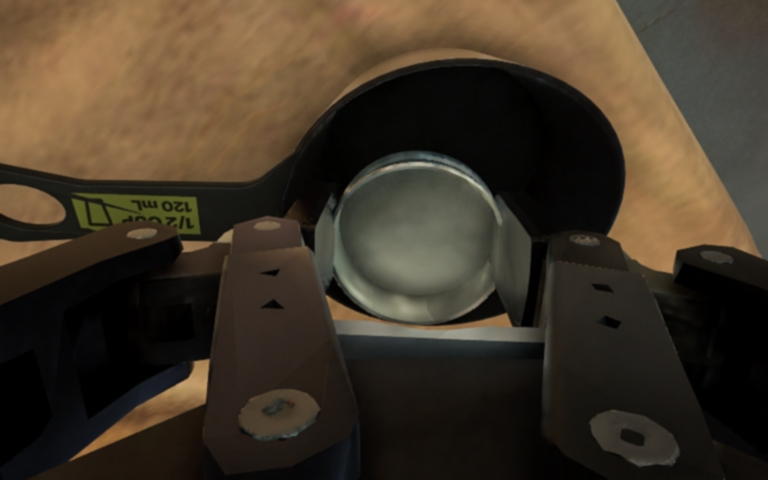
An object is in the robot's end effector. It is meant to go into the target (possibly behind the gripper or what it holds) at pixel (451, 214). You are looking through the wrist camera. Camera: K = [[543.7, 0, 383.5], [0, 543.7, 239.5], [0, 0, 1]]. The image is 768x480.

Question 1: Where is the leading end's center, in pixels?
x=417, y=227
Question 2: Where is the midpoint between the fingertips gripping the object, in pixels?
x=415, y=222
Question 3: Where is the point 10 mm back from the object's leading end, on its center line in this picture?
x=416, y=245
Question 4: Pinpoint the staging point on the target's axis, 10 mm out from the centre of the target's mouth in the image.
x=458, y=235
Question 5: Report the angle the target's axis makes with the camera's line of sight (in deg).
34°
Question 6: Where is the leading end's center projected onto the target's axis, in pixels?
x=454, y=223
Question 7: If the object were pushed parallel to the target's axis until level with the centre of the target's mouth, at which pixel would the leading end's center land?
x=415, y=218
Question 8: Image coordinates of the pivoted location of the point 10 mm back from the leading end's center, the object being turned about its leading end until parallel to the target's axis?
x=422, y=249
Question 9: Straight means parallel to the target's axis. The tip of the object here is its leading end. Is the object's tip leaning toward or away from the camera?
It's leaning away from the camera.
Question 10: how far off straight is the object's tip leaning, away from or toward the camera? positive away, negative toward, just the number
+9°
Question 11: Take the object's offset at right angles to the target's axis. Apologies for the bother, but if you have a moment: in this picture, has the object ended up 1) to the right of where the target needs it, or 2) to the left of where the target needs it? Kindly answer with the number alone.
2
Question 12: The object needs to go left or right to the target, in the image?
Right
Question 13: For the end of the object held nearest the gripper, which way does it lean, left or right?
left
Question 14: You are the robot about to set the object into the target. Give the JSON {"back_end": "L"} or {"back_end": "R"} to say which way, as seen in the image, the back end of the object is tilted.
{"back_end": "L"}
